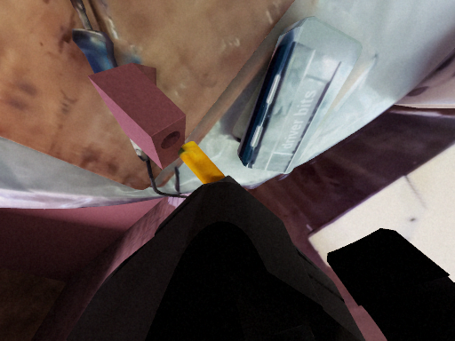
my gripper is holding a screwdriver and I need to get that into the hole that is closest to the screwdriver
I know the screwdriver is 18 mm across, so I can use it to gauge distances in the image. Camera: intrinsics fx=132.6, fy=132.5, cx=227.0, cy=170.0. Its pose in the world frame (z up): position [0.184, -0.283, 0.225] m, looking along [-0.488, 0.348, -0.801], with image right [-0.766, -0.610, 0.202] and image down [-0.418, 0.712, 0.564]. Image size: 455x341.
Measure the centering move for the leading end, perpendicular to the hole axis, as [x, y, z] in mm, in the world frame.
[4.7, 0.1, 7.5]
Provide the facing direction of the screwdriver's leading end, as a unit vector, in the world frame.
[0.78, -0.09, -0.61]
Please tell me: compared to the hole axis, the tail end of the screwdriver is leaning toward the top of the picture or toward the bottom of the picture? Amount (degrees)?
4.1° down
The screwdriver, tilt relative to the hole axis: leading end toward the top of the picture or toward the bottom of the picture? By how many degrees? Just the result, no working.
4.1° up
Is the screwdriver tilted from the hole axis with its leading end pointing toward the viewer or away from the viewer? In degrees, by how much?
4.5° away
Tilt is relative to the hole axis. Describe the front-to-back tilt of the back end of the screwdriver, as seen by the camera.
Leaning toward the camera
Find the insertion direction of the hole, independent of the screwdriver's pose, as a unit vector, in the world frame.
[0.84, -0.06, -0.53]
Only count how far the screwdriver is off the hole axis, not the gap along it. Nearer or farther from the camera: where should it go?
nearer
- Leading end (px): [182, 144]
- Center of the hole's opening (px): [171, 140]
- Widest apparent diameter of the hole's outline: 24 px
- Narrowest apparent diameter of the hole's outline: 11 px
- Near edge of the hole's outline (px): [166, 136]
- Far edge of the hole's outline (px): [174, 143]
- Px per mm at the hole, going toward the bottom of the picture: 1.3
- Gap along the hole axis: 5.9 mm
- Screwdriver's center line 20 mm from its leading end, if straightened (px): [199, 160]
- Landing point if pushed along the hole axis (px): [177, 139]
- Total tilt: 6.1°
